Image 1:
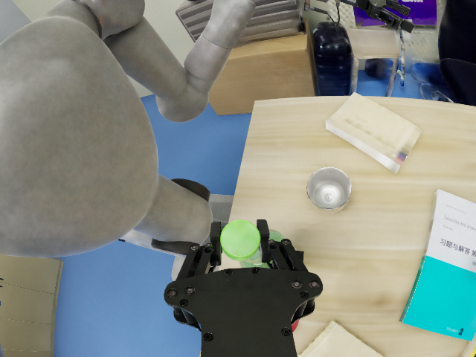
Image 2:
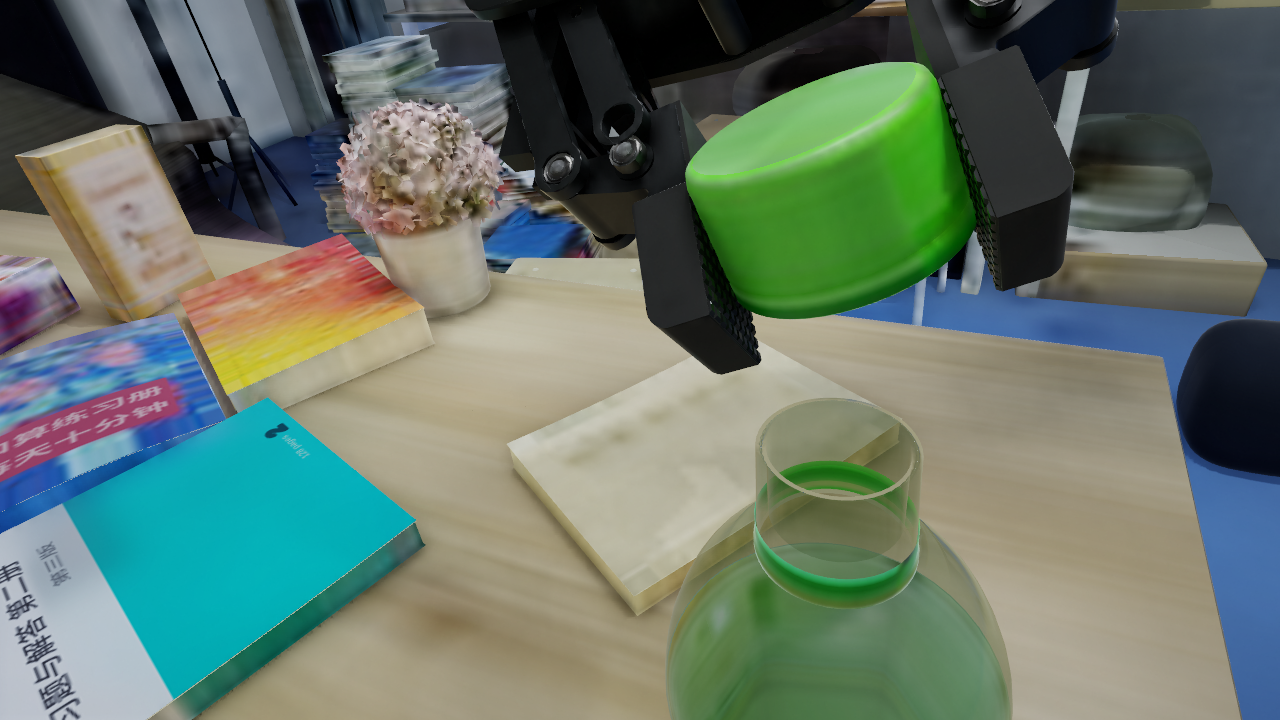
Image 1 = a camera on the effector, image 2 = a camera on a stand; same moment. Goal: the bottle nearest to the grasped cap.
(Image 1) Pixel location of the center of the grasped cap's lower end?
(240, 242)
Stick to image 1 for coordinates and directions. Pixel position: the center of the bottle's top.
(252, 249)
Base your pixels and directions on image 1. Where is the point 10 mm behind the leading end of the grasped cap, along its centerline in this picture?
(239, 240)
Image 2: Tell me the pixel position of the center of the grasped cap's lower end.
(847, 249)
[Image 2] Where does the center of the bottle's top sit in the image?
(837, 446)
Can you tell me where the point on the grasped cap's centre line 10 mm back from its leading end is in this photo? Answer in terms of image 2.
(822, 178)
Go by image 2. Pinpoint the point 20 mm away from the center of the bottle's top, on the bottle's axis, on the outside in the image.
(844, 335)
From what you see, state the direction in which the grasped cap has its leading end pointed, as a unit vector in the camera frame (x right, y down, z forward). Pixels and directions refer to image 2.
[0.43, 0.78, 0.45]
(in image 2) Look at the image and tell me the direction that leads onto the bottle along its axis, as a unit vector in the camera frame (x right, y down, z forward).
[0.10, 0.83, 0.55]
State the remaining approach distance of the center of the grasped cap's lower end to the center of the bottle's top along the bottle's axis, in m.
0.0338 m
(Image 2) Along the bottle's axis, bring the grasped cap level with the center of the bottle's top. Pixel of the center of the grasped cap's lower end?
(834, 453)
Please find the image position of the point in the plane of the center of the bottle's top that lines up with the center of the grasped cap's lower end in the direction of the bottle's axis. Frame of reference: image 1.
(252, 248)
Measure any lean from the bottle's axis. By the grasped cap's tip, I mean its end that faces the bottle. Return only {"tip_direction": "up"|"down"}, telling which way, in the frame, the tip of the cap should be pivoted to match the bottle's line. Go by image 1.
{"tip_direction": "up"}
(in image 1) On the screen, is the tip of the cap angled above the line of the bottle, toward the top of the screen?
No
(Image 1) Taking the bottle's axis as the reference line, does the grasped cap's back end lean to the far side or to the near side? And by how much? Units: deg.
17.7 deg to the near side
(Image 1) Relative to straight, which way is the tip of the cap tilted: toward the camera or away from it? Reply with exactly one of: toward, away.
away
